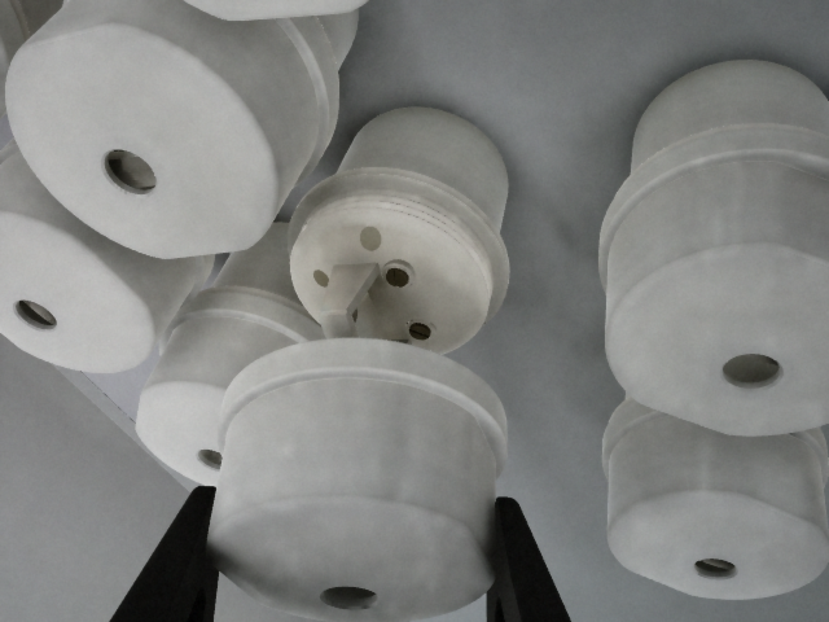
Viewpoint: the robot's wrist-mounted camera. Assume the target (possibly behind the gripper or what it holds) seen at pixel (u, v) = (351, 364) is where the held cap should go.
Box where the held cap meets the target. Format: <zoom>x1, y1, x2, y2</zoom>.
<zoom>180, 192, 610, 622</zoom>
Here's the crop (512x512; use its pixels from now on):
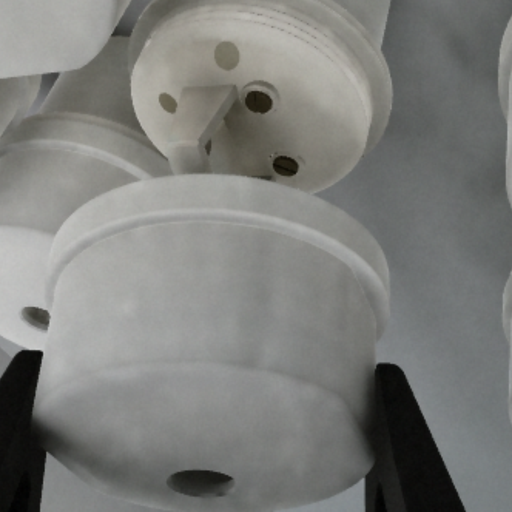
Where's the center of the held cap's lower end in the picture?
[220, 278]
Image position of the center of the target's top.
[203, 205]
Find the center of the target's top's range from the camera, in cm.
15.3 cm
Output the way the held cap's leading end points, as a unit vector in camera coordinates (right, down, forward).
[0.03, -0.75, 0.66]
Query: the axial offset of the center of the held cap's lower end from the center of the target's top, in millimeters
14.2 mm
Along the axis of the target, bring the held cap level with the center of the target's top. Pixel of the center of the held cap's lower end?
[243, 207]
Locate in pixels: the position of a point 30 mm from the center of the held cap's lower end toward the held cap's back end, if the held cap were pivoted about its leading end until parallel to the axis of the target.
[159, 466]
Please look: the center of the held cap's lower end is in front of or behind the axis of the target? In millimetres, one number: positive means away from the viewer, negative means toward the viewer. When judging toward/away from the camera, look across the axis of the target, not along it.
-2.8
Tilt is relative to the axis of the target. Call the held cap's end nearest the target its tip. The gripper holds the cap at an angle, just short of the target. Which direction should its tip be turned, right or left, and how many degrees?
Right, 11 degrees
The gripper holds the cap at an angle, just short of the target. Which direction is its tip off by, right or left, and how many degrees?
Left, 11 degrees
